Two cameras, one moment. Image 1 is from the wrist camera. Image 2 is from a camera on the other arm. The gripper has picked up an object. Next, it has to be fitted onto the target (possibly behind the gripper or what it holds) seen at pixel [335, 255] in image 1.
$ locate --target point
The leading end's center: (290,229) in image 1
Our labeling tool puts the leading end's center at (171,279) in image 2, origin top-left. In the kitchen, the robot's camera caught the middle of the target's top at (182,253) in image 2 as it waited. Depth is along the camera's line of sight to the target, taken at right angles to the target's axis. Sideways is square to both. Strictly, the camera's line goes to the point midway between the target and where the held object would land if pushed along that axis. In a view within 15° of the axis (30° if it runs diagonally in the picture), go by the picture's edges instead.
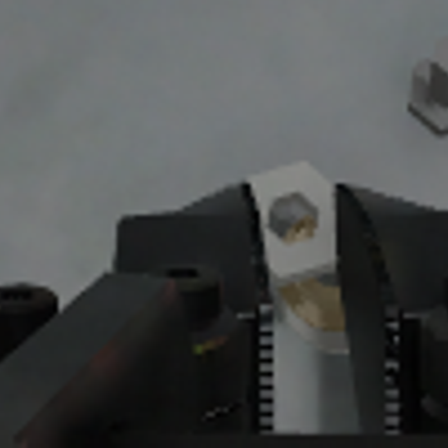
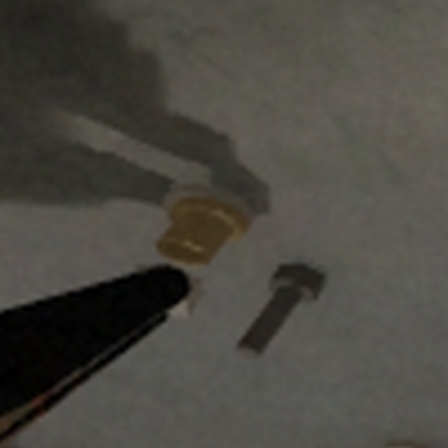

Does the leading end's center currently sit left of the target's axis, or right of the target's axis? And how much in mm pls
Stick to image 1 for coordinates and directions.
left, 4.7 mm
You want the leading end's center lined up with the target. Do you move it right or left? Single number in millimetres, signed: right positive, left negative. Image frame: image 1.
4.7
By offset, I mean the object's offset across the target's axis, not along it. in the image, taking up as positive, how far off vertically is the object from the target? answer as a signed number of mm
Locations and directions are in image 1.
+1.5 mm
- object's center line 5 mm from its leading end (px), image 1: (292,218)
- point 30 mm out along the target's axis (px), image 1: (333,197)
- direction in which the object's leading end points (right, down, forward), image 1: [0.03, 0.42, 0.91]
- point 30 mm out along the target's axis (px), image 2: (75,387)
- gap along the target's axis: 7.7 mm
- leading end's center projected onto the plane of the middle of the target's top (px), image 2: (197,246)
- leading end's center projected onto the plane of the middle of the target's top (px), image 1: (292,243)
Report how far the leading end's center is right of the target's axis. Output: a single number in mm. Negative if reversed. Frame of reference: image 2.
1.4
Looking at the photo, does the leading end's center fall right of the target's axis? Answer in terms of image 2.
yes
